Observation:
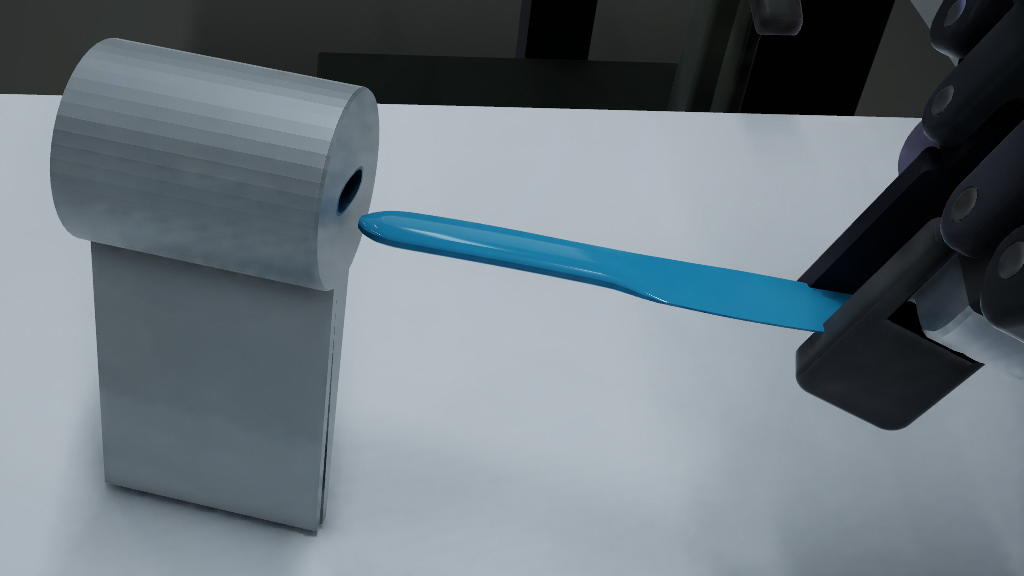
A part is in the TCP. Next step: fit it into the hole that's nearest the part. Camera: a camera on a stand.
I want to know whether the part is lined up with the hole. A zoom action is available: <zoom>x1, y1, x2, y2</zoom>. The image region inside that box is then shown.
<zoom>270, 0, 650, 380</zoom>
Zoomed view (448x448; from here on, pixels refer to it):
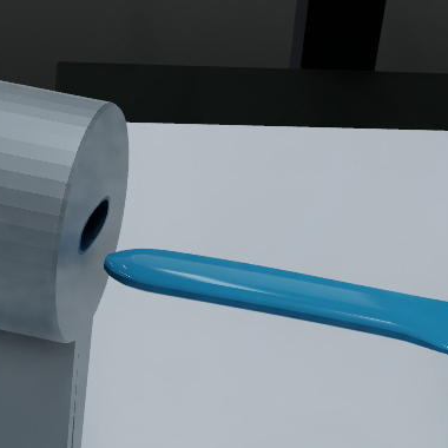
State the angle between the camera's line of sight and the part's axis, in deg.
76°
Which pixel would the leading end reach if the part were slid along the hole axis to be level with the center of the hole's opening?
(90, 258)
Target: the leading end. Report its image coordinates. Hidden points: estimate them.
(106, 261)
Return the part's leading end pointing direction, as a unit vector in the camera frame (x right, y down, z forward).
[-0.98, -0.18, 0.11]
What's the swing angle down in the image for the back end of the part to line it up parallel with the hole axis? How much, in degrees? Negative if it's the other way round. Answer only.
1
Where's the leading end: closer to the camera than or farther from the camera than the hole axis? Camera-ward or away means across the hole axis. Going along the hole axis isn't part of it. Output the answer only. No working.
farther
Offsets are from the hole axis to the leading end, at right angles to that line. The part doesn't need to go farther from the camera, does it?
No, it doesn't.
